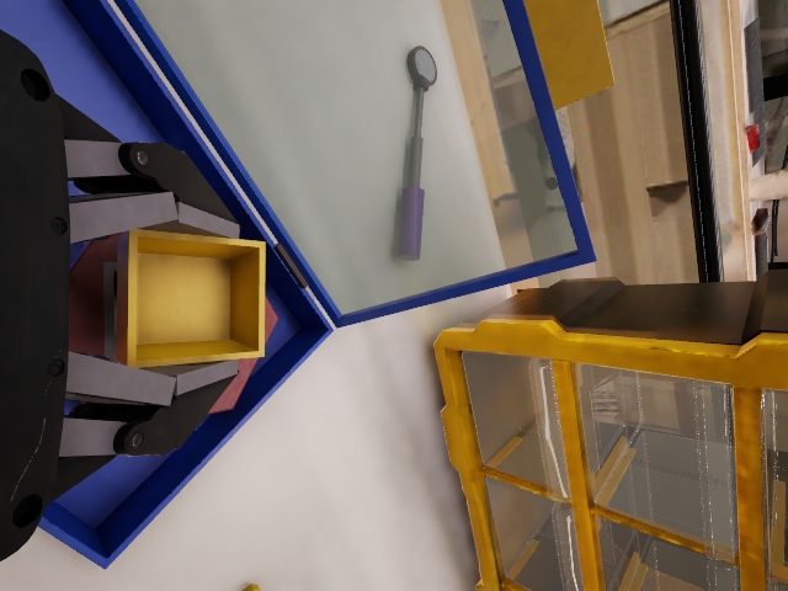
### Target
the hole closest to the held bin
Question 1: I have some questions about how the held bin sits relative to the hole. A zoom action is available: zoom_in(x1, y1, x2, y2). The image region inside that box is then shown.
zoom_in(0, 120, 340, 460)
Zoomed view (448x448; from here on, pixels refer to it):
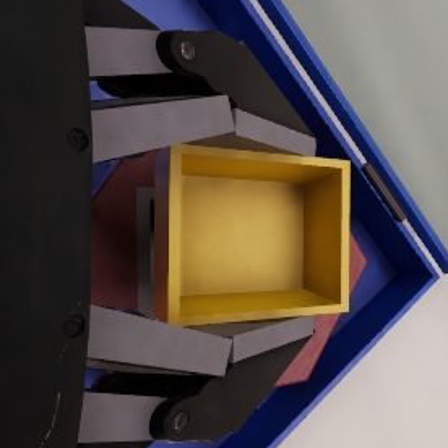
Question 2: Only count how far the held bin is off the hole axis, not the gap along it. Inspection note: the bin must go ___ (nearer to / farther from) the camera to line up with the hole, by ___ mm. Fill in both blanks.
Farther from, 5.3 mm
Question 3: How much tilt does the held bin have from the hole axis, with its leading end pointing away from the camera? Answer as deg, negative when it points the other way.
4
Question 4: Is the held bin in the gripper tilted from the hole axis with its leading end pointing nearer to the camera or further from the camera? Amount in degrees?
4 degrees further
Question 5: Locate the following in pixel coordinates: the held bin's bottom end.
[242, 235]
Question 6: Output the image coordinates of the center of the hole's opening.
[232, 268]
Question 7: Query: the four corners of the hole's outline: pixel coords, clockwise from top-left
[149, 198], [300, 202], [302, 327], [151, 347]
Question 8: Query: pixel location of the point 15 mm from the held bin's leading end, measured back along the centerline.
[255, 235]
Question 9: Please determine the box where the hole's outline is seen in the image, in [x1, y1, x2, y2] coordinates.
[149, 198, 302, 347]
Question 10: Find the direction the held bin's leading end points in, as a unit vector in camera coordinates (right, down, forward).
[-0.65, 0.01, 0.76]
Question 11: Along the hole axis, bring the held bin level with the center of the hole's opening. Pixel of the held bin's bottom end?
[219, 236]
